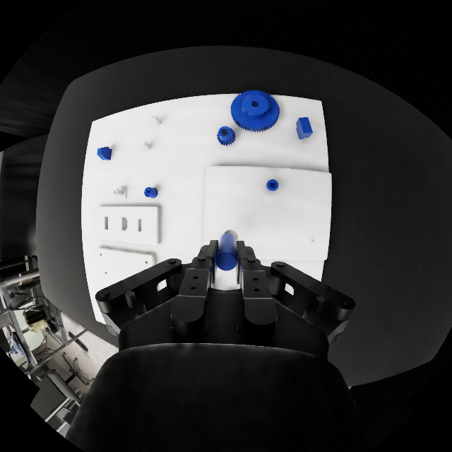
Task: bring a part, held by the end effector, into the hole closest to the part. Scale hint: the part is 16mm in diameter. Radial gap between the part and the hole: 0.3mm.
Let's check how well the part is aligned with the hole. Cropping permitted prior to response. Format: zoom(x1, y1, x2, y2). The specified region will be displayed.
zoom(190, 190, 290, 290)
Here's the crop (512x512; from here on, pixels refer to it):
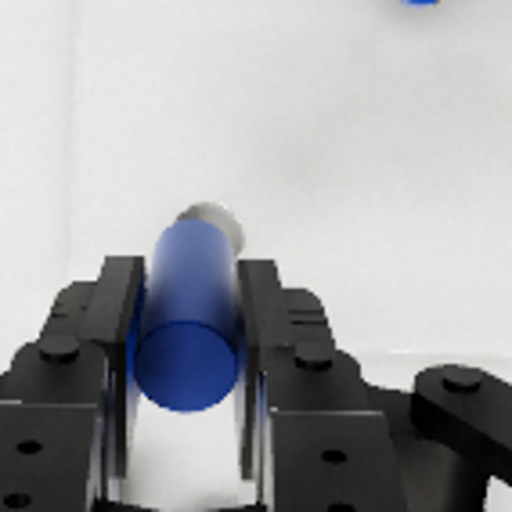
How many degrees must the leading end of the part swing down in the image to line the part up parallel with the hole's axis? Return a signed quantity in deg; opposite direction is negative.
11
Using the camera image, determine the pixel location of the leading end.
(192, 256)
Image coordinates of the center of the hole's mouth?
(206, 240)
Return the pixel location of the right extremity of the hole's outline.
(244, 240)
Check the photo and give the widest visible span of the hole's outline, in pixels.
76 px
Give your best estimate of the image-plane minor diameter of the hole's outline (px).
74 px
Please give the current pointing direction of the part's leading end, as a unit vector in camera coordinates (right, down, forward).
[0.03, -0.27, 0.96]
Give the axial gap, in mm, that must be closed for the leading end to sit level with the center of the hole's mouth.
Hard to tell from nearly end-on: roughly 9 to 30 mm. A look from the side would settle it.
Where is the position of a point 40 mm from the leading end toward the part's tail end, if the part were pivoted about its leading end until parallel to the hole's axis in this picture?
(164, 295)
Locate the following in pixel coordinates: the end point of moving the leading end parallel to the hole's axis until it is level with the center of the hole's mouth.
(204, 241)
